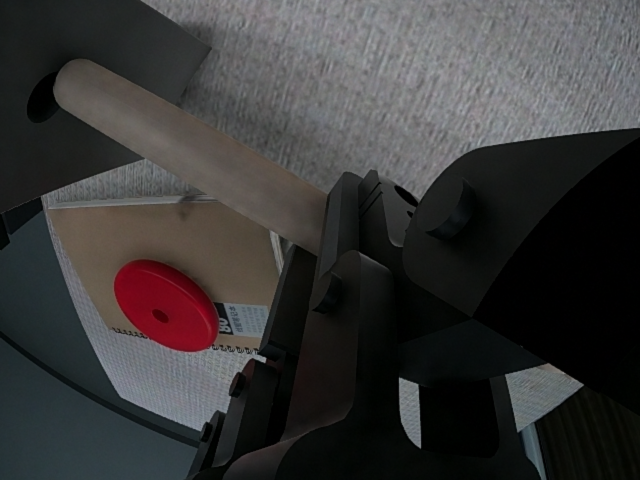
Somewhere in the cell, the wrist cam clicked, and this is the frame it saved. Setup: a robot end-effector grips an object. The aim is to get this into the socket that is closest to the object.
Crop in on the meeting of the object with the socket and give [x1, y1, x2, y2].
[0, 0, 260, 260]
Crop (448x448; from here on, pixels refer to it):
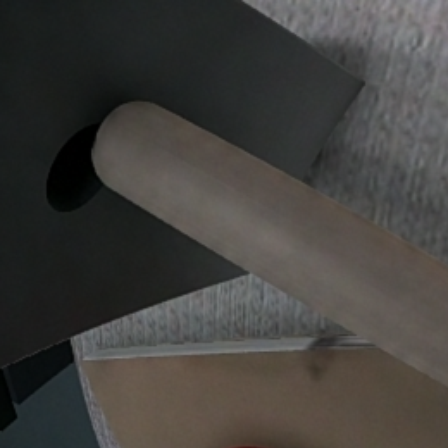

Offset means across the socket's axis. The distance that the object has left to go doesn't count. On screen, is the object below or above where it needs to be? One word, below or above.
above

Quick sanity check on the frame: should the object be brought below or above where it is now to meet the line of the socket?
Below

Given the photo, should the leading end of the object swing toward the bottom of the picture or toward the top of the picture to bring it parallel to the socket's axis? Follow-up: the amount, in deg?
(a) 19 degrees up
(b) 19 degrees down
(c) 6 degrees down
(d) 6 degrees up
d

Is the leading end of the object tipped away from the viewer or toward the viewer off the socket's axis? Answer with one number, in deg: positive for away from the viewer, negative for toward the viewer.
2

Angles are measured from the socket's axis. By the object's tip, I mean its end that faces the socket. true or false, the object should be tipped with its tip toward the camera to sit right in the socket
true

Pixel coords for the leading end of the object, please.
x=114, y=135

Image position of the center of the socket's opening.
x=83, y=168

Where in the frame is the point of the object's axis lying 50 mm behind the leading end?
x=353, y=263

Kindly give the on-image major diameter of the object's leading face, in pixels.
78 px

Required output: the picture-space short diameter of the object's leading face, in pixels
44 px

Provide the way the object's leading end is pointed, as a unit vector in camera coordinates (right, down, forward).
[-0.85, -0.47, -0.22]

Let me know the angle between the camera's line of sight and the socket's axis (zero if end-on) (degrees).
49 degrees

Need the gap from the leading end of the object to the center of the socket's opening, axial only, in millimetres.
2 mm

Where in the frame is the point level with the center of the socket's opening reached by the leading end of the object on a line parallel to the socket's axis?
x=109, y=131
